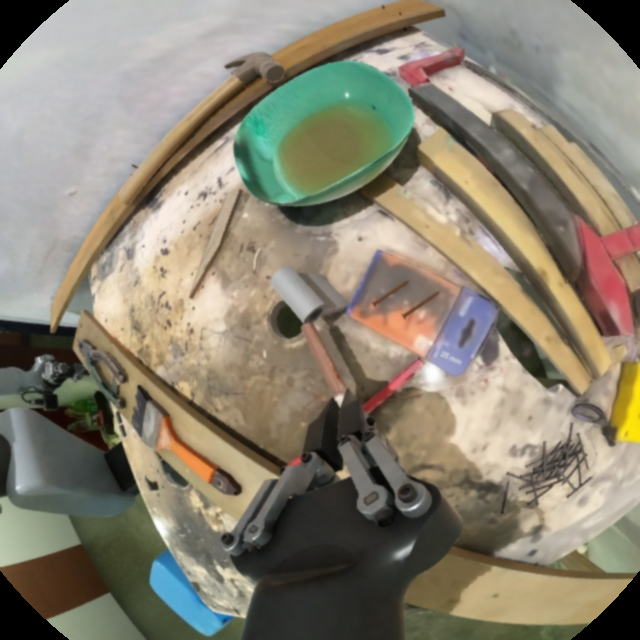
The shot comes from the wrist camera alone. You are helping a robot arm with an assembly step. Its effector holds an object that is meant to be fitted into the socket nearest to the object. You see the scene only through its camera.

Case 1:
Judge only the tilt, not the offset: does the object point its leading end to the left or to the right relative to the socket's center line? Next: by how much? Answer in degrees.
right, 13 degrees
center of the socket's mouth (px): [315, 314]
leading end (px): [306, 324]
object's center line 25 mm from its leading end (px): [321, 355]
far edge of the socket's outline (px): [317, 317]
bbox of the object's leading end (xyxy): [300, 321, 312, 328]
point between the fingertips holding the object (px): [343, 392]
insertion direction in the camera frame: [-0.62, -0.71, 0.32]
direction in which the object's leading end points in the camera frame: [-0.44, -0.84, 0.33]
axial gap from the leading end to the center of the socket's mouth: 2.0 mm
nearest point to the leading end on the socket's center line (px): [317, 316]
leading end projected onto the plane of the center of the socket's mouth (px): [304, 322]
